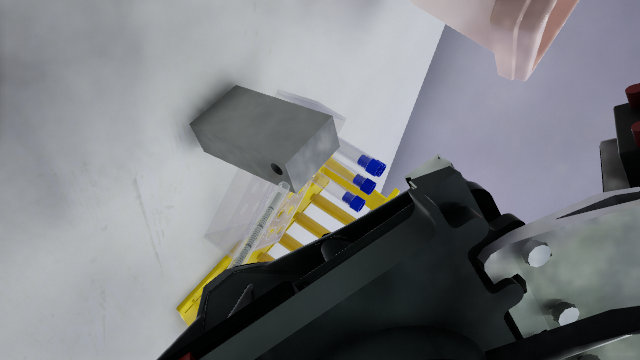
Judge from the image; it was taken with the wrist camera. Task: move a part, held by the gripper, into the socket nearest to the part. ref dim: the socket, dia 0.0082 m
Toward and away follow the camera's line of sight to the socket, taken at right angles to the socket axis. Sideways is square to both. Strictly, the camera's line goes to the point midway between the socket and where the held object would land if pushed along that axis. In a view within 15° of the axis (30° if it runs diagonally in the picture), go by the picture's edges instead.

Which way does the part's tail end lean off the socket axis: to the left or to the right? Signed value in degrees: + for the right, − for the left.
9
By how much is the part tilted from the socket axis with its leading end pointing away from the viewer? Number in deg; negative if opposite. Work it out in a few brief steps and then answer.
If it were straight, the part would be seen about 66° from end-on
It's seen about 48° from end-on
Its tail end leans 66 - 48 = 18° toward the viewer, so its leading end points away from the viewer
Answer: 18
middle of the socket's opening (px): [276, 169]
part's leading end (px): [285, 184]
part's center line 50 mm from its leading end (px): [243, 255]
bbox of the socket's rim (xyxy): [270, 163, 282, 175]
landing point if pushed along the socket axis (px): [288, 180]
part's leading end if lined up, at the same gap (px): [273, 172]
